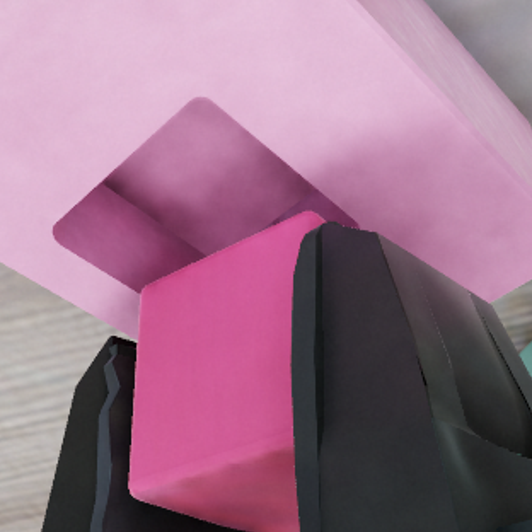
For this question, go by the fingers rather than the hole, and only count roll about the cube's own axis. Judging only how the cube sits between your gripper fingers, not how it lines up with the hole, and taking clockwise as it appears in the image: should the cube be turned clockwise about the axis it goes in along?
No
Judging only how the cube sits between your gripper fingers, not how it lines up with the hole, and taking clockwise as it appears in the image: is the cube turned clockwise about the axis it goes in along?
Yes
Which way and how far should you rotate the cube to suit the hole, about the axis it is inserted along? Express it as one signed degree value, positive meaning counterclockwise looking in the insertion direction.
+7°
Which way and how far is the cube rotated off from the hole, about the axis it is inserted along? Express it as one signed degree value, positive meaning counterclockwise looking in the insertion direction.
-7°
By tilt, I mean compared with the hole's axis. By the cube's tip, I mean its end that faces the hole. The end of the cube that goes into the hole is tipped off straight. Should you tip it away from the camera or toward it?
away
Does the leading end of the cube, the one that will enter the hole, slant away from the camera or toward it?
toward
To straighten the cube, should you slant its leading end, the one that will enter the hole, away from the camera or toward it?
away
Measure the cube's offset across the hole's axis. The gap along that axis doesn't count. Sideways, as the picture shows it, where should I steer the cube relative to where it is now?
Further left
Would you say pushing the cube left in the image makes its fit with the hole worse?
No
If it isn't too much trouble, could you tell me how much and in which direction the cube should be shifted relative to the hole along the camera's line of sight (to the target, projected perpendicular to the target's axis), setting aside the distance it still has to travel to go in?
7.8 mm toward the camera
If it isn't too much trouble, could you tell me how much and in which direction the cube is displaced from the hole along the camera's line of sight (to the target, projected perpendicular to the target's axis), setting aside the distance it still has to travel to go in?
7.8 mm away from the camera
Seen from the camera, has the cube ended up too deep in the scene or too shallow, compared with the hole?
Too deep
